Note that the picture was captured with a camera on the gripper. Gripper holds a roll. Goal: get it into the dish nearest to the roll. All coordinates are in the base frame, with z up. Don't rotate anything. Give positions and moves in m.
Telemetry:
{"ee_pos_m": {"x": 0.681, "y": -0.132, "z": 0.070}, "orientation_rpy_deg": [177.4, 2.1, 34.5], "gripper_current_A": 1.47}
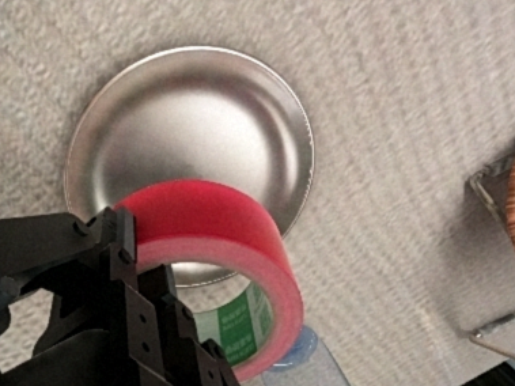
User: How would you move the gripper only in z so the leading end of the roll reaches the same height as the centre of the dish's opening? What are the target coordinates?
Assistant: {"x": 0.681, "y": -0.132, "z": 0.043}
